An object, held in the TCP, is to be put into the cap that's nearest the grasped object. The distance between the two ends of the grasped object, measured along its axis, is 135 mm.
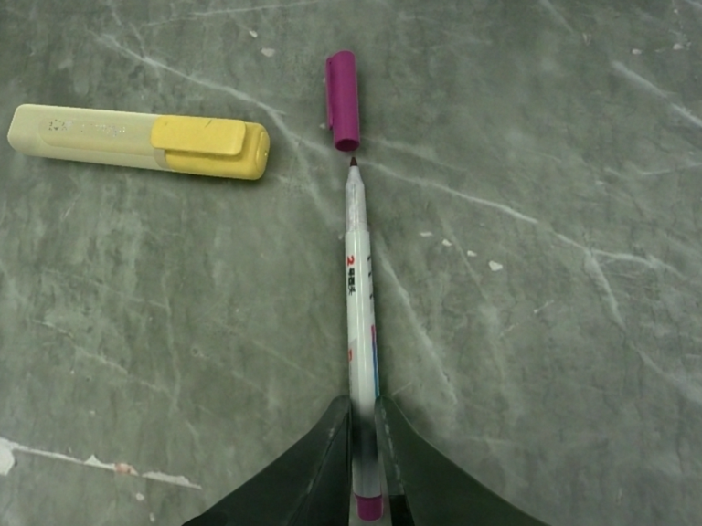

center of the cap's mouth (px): (347, 145)
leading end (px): (353, 157)
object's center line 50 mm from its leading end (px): (358, 269)
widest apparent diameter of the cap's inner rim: 22 px
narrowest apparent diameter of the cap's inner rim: 12 px
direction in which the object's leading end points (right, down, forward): [-0.04, -0.98, 0.22]
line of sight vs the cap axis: 60°
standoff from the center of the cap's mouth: 3 mm
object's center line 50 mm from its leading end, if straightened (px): (360, 270)
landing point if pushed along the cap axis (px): (353, 150)
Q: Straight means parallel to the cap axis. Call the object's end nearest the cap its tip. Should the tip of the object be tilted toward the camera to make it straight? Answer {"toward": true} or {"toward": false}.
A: {"toward": true}
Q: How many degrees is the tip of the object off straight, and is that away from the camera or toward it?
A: 4°, away from the camera
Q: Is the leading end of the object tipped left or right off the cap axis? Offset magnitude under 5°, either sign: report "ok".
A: ok
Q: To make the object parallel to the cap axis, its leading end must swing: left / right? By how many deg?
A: left, 1°
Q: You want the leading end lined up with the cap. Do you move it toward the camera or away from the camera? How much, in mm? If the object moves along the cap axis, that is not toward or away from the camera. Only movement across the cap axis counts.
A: toward, 4 mm
